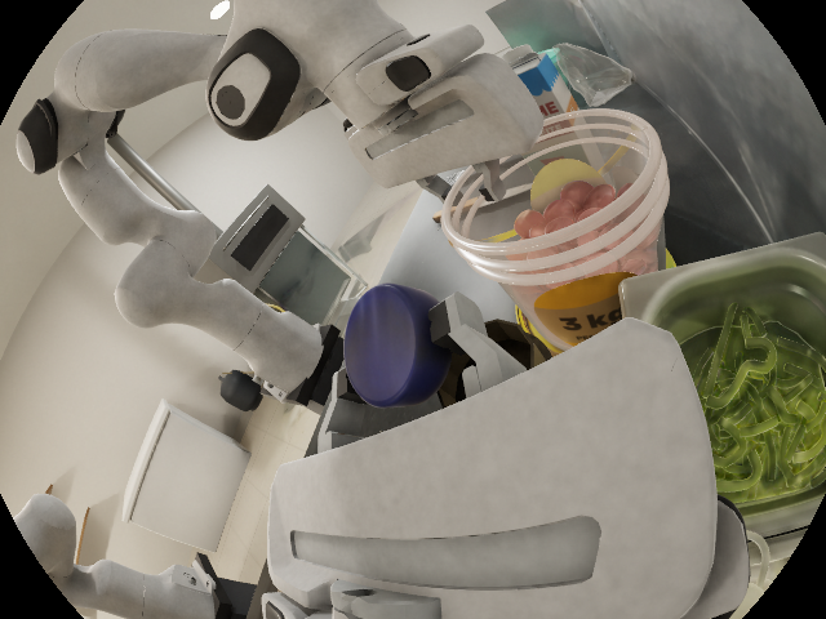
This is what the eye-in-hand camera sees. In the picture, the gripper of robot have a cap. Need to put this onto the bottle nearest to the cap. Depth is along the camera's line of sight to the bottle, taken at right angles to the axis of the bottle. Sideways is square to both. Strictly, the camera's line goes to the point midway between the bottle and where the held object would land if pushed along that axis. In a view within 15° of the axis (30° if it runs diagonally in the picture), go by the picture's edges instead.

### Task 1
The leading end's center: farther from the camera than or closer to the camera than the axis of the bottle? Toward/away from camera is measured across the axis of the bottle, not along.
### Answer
Farther

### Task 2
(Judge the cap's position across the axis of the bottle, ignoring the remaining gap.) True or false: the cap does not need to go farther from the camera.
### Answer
True

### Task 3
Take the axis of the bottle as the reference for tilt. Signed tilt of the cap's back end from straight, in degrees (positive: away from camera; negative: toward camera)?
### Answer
-14°

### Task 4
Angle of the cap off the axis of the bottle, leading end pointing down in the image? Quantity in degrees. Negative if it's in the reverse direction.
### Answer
-24

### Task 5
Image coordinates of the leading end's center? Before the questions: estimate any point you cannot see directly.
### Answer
(407, 346)

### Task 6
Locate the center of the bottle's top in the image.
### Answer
(481, 366)

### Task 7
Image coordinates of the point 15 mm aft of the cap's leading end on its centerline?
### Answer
(383, 345)

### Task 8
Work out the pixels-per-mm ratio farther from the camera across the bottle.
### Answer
1.7

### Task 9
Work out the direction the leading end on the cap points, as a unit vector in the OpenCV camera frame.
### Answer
[0.71, 0.13, 0.69]

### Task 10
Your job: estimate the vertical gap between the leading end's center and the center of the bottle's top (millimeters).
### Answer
15.6

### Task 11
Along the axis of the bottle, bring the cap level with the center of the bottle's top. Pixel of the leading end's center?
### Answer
(426, 362)
